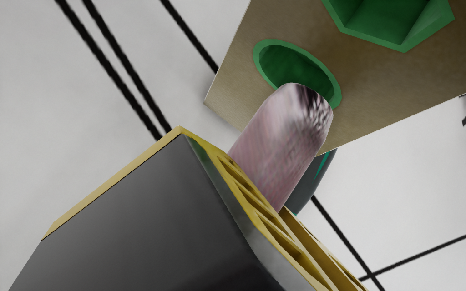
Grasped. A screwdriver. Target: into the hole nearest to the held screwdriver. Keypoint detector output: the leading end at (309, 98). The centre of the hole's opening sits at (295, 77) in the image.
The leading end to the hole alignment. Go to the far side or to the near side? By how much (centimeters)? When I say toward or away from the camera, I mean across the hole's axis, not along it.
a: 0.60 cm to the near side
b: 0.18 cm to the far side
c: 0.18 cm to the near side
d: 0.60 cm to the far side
b
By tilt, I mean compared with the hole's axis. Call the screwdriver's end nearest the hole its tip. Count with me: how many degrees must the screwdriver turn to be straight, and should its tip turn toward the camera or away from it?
2 degrees, away from the camera.
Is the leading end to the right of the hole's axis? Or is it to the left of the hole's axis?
right
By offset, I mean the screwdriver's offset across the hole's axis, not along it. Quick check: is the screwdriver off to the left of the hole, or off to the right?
It's off to the right.
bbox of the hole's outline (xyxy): [258, 45, 333, 106]
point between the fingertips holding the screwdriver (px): (233, 191)
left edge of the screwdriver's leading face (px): (285, 81)
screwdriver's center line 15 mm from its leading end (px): (280, 141)
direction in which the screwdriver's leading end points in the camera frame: [0.56, -0.79, 0.25]
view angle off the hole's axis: 62°
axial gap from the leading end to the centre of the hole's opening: 0.37 cm
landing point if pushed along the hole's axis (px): (316, 88)
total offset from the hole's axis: 0.68 cm
